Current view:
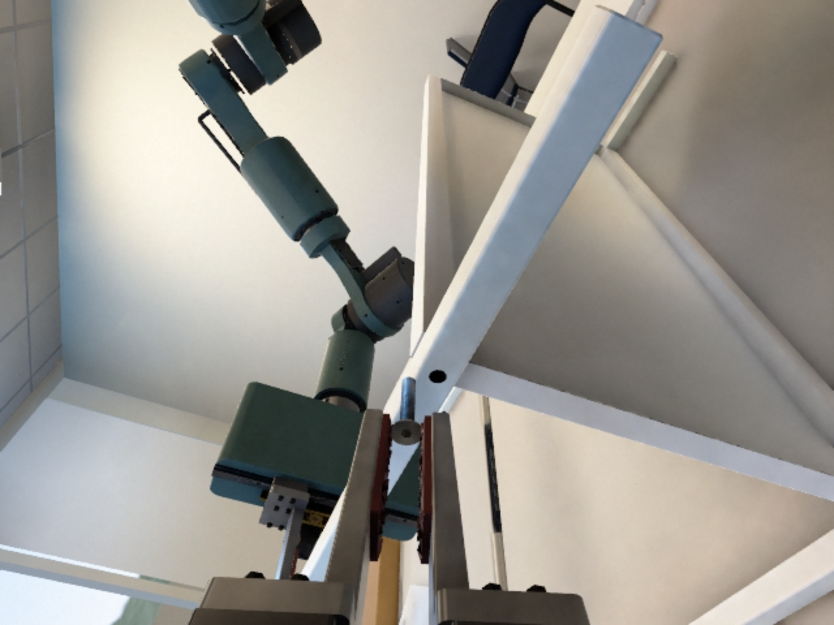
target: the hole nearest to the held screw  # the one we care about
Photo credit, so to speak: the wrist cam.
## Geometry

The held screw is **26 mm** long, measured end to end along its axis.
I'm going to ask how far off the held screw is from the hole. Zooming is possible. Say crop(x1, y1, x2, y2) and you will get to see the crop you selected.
crop(350, 290, 490, 430)
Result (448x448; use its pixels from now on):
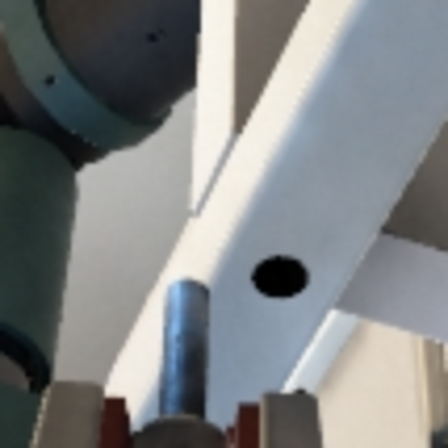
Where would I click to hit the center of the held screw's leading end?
x=187, y=292
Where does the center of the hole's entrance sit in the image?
x=280, y=277
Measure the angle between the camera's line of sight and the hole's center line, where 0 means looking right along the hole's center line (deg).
42
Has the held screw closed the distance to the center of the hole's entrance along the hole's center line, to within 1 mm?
no
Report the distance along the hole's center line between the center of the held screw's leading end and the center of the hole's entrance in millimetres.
5.1 mm
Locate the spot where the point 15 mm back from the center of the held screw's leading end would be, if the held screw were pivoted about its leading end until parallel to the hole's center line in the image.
x=182, y=393
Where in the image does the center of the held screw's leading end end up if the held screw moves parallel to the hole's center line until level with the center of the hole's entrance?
x=189, y=260
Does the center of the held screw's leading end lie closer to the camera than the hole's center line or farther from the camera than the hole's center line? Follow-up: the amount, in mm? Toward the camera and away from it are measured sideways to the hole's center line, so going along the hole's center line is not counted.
2.1 mm closer
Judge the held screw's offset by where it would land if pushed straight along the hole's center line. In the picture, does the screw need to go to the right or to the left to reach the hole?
It needs to go to the right.
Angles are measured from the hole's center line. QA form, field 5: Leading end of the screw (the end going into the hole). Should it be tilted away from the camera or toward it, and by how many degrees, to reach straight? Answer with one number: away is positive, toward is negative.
-4°
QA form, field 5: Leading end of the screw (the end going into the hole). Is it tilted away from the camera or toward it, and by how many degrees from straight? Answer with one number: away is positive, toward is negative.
4°
